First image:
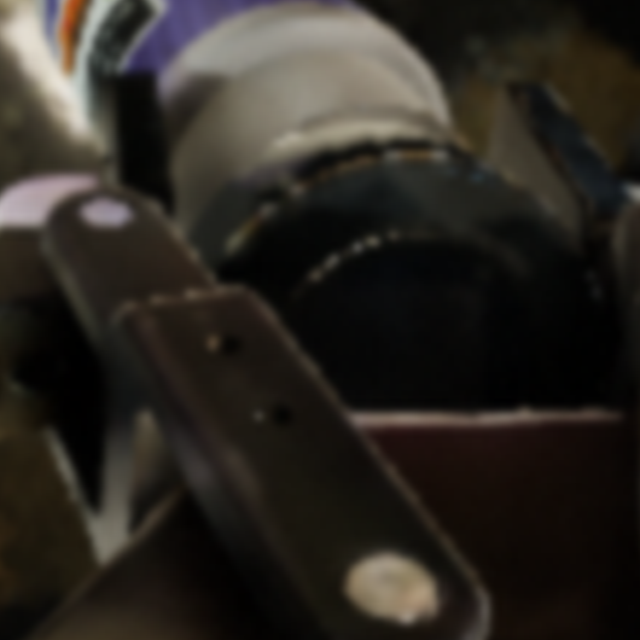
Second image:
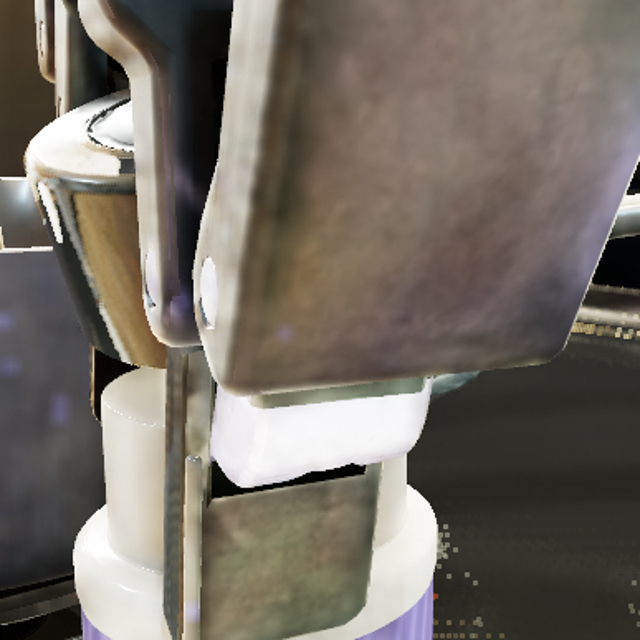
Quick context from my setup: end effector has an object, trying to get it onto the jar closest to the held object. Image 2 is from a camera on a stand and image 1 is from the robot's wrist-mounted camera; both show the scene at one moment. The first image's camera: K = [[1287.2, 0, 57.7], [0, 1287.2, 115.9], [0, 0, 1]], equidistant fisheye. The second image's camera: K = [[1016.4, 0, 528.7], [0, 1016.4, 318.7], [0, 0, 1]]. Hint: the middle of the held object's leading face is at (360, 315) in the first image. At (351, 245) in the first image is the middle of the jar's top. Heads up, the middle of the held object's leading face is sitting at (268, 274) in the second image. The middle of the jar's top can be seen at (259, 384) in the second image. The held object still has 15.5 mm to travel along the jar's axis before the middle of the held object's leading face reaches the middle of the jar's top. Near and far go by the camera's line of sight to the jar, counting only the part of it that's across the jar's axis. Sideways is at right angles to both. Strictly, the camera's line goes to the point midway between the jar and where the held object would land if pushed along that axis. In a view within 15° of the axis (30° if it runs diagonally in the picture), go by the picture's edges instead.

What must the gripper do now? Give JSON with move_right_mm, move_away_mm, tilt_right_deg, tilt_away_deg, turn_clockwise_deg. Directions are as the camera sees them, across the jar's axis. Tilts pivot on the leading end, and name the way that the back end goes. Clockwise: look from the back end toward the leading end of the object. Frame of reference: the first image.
{"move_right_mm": 4.0, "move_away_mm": 3.1, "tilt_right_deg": -1, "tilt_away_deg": 18, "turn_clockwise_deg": 0}
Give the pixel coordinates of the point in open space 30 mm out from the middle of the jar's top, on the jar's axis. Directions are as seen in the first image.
(452, 380)
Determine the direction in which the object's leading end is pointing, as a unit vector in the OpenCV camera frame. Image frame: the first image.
[0.00, -0.15, 0.99]
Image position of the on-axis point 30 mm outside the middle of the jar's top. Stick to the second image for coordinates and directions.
(254, 154)
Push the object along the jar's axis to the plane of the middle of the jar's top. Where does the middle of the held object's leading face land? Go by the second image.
(271, 394)
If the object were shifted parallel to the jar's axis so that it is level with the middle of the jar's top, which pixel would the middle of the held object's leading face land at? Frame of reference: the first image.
(314, 249)
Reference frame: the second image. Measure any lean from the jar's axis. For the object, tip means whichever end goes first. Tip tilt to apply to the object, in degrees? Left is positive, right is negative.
+11°
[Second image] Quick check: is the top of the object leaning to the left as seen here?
Yes.
